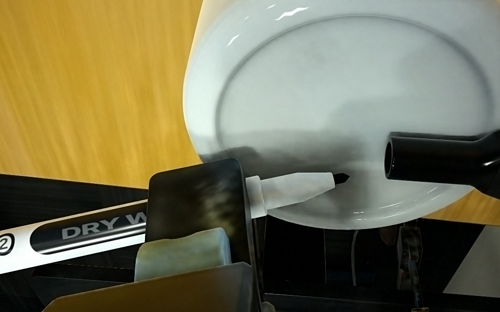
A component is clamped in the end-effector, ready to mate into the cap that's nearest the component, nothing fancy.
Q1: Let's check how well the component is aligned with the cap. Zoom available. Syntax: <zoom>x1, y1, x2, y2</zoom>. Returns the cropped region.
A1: <zoom>230, 70, 440, 280</zoom>
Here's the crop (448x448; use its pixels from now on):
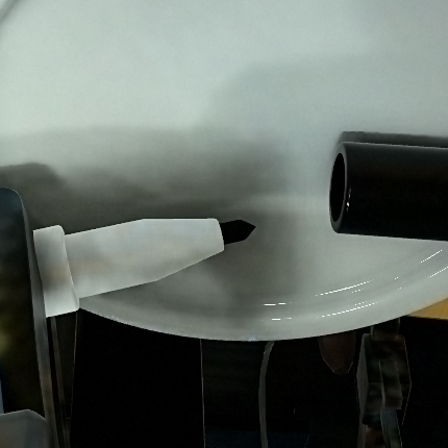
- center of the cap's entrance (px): [337, 187]
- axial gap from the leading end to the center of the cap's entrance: 8.0 mm
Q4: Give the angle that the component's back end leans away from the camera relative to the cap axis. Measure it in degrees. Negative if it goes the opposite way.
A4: -1.3
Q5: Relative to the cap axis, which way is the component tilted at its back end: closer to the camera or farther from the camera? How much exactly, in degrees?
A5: 1.3° closer
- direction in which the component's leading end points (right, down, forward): [0.97, -0.22, -0.06]
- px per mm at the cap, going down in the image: 9.3
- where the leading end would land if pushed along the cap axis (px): [329, 231]
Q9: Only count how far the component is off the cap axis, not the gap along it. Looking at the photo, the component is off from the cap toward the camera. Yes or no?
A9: No
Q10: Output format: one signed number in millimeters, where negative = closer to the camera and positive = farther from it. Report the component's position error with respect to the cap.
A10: 2.8
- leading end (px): [256, 226]
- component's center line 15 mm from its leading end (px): [123, 255]
